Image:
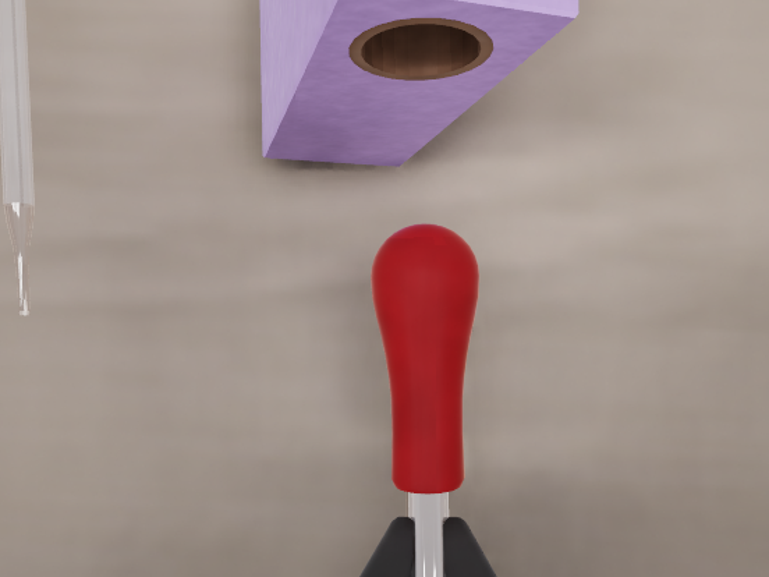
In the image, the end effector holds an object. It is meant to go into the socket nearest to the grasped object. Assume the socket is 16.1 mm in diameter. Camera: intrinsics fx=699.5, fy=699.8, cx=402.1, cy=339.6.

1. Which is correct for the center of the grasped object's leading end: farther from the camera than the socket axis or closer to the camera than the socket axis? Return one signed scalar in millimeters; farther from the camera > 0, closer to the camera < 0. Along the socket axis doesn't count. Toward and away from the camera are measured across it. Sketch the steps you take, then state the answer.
Leading end at (424, 223), socket at (420, 52)
Gap along the axis ≈ 22.3 mm
Pushed straight in, it lands at (420, 66)
Its miss has a component of 14.2 px farther from the camera
Scale that way ≈ 3.04 px/mm
Offset = 14.2 / 3.04 = 4.7 mm
Final answer: 4.7

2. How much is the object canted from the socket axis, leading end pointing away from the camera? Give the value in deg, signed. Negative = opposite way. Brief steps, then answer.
If it were straight, the object would be seen about 79° from end-on
It's seen about 86° from end-on
Its tail end leans 86 - 79 = 7° farther from the camera, so its leading end points closer to the camera
Final answer: -7
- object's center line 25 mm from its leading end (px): (426, 398)
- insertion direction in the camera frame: [-0.02, -1.00, 0.02]
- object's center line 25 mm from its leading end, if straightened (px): (428, 401)
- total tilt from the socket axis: 7 deg
